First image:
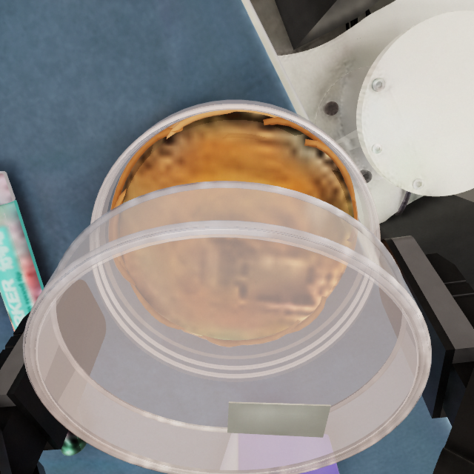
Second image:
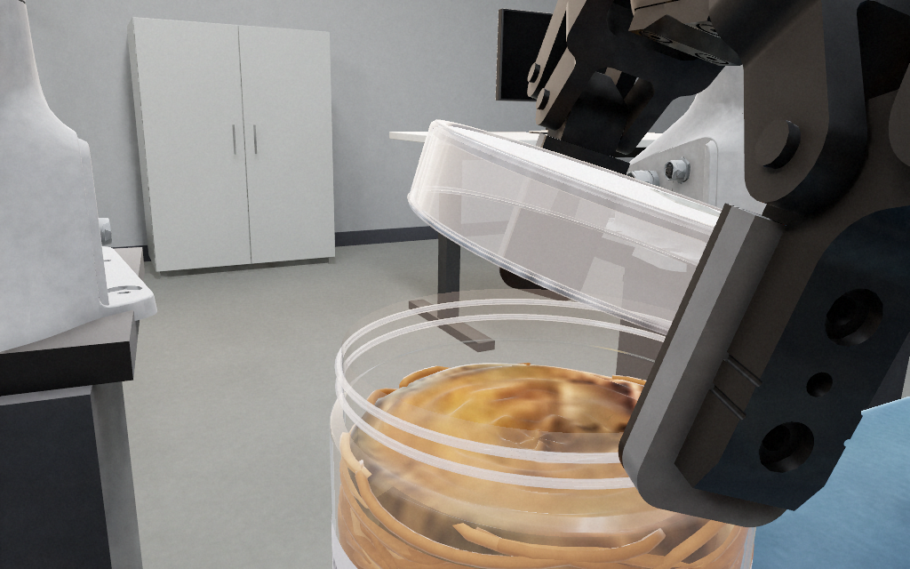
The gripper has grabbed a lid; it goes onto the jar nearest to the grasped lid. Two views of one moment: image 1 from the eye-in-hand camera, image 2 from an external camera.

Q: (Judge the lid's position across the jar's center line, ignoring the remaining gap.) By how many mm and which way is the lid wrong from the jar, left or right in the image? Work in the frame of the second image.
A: 13.3 mm right
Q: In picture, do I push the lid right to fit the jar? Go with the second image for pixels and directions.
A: No
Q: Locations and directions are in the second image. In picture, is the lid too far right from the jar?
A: Yes
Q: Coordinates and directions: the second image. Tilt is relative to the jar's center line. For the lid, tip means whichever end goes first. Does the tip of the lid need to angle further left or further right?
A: Further right
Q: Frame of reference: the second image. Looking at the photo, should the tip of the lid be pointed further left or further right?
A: It should be pointed further right.
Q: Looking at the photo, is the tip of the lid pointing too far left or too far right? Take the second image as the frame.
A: It's pointing too far left.
